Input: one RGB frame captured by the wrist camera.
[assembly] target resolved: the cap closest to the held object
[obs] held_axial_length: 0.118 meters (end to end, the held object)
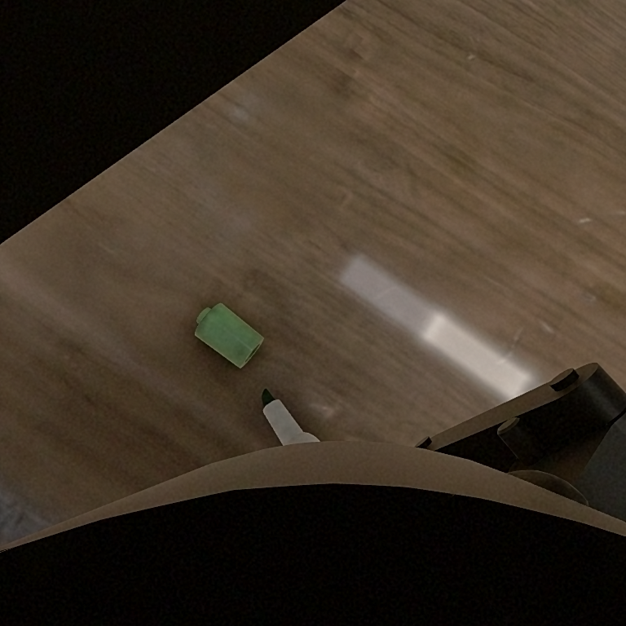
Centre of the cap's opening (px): [252, 353]
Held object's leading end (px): [263, 390]
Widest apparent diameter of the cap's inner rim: 24 px
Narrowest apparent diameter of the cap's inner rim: 2 px
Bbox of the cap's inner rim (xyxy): [244, 343, 259, 362]
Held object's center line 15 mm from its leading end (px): [283, 420]
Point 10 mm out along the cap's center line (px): [271, 368]
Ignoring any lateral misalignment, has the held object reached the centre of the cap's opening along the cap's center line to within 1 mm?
No
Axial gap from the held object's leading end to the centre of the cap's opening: 13.0 mm
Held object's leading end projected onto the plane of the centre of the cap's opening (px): [238, 370]
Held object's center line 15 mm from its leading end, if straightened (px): [292, 413]
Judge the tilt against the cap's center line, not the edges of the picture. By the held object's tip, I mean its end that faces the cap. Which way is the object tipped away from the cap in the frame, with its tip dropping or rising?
rising
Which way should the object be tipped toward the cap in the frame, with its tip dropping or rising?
dropping
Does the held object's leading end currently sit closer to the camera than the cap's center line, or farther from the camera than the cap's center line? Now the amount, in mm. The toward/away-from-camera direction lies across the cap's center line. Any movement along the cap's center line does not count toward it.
Unclear from this view: somewhere between 4.0 mm closer and 13.0 mm farther. I'd look again from closer, or from another side.
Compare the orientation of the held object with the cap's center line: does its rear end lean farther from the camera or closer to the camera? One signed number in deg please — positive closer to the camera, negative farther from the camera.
17.4
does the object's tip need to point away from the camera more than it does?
no
